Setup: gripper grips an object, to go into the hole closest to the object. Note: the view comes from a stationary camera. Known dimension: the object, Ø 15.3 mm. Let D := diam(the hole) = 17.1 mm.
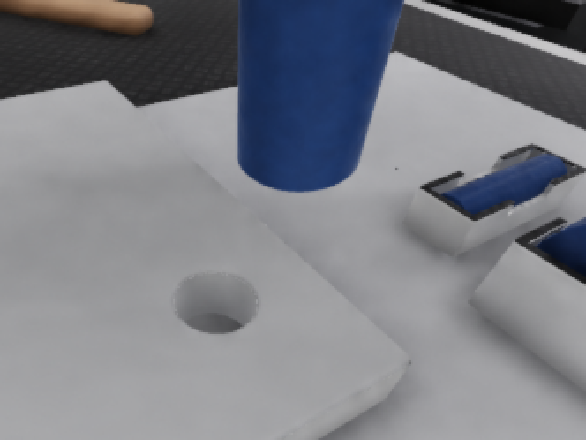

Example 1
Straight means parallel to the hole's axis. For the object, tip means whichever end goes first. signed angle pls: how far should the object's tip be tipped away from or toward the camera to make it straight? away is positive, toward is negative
-5°
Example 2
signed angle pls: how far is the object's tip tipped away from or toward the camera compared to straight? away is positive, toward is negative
+5°
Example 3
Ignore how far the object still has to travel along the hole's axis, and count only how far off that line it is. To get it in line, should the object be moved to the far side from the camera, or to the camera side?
To the far side from the camera, 6.8 mm.
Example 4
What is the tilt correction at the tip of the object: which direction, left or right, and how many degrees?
Left, 4°
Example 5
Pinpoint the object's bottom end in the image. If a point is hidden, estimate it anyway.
[296, 157]
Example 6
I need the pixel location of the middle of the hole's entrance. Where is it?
[215, 299]
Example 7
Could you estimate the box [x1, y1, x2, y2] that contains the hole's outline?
[173, 270, 257, 332]
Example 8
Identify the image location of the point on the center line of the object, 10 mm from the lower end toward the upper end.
[308, 71]
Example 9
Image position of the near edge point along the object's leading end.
[294, 195]
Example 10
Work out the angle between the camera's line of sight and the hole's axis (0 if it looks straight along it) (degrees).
44
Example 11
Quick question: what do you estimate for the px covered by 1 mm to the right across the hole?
4.8
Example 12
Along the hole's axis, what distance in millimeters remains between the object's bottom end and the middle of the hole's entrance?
34.9 mm
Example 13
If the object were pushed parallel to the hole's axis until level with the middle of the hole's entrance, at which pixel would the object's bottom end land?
[259, 330]
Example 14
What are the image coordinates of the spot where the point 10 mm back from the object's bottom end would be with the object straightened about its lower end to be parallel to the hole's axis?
[315, 68]
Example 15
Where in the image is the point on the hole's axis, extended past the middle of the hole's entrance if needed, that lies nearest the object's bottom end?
[229, 125]
